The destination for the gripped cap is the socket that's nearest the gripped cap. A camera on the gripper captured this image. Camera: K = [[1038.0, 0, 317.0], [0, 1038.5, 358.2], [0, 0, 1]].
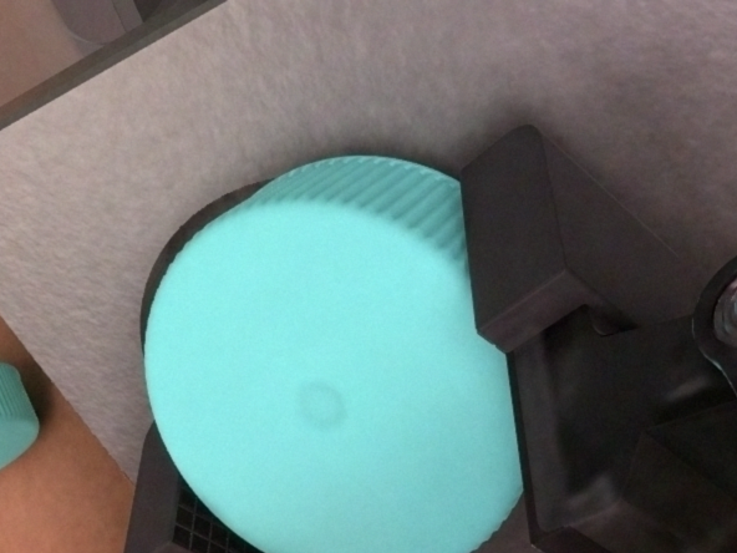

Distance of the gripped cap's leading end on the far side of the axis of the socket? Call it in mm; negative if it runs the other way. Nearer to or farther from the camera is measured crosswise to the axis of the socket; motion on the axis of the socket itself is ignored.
-7
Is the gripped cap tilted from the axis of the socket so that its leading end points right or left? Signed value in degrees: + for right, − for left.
15
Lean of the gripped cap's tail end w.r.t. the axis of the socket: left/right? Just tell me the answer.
Left
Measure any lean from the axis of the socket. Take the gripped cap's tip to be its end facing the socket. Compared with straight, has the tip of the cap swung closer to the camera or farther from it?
farther
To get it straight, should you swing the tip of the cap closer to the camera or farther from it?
closer
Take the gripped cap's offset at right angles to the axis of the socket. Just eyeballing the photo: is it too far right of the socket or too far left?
It's too far right.
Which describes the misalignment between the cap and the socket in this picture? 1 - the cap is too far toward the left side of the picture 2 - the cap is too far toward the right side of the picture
2
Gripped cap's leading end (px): x=375, y=348
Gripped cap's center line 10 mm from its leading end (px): x=333, y=393
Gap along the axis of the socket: 7 mm
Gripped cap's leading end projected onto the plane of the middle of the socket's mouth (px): x=385, y=308
